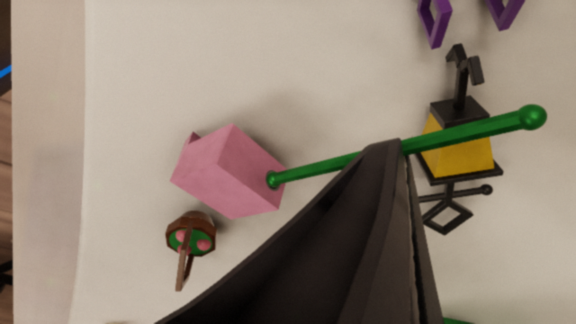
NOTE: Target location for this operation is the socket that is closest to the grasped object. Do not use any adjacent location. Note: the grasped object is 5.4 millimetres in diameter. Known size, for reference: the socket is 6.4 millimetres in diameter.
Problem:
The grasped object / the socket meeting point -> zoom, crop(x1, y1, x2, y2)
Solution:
crop(210, 110, 340, 240)
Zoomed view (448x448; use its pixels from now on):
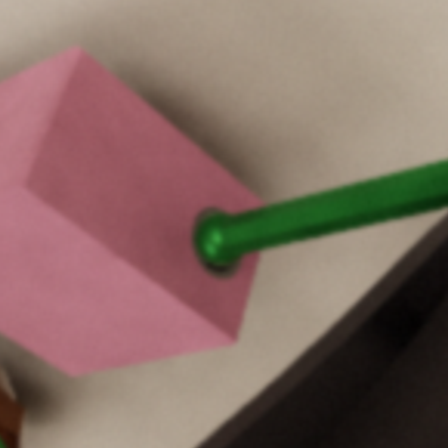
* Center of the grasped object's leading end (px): (202, 243)
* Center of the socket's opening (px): (218, 242)
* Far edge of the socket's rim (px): (237, 237)
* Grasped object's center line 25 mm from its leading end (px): (404, 194)
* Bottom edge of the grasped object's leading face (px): (208, 266)
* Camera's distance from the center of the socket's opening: 12.2 cm
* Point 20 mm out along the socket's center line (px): (365, 202)
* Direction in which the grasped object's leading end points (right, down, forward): [-0.75, 0.21, 0.63]
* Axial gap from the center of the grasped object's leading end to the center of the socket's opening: 3.6 mm
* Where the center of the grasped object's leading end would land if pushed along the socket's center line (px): (177, 250)
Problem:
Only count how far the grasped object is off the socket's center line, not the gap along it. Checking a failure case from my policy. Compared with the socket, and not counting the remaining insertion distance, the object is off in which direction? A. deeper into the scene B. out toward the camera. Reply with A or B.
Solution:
B
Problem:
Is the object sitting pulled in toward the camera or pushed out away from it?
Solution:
Pulled in toward the camera, 6.3 mm.
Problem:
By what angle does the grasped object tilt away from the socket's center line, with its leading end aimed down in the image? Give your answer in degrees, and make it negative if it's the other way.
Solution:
-2
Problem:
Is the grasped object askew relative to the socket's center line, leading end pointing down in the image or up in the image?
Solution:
Up
